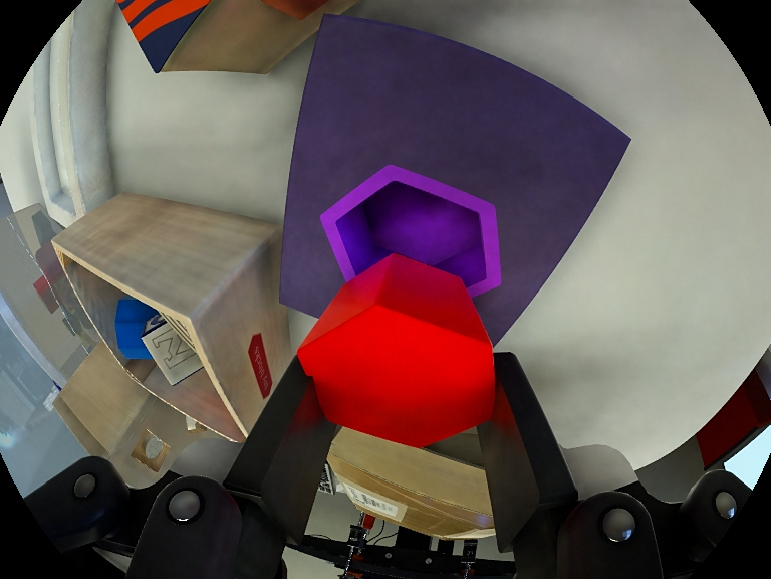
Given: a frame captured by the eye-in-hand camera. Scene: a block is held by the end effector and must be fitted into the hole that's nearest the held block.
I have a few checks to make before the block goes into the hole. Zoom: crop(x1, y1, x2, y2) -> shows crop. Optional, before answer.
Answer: crop(180, 40, 600, 460)
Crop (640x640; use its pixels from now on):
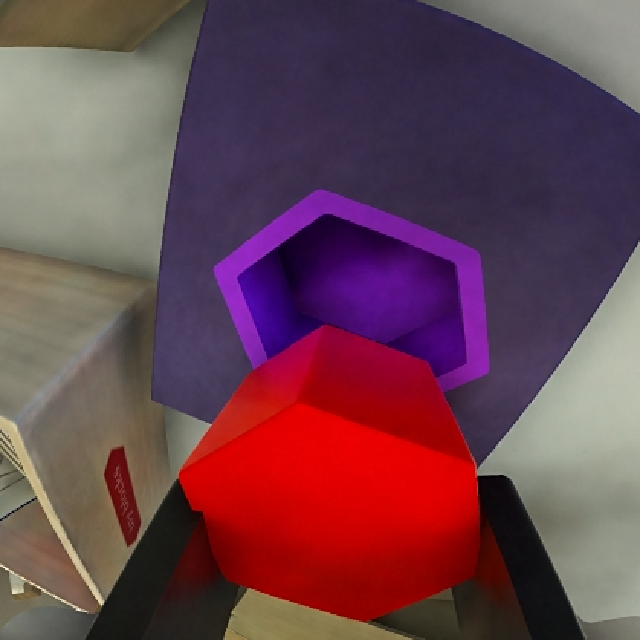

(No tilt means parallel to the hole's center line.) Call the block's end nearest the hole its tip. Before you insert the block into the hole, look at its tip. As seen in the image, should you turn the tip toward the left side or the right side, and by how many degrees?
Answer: The right side, 3 degrees

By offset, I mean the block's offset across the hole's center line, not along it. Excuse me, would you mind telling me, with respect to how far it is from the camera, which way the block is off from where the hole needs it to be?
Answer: Too far from the camera

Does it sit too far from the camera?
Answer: Yes.

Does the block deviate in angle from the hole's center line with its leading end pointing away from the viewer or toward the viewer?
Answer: away

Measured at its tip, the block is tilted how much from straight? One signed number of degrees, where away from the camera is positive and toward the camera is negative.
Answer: +19°
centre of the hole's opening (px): (354, 318)
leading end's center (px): (347, 407)
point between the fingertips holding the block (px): (346, 530)
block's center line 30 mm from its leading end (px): (340, 491)
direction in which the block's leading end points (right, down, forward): [0.10, -0.33, 0.94]
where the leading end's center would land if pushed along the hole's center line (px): (350, 391)
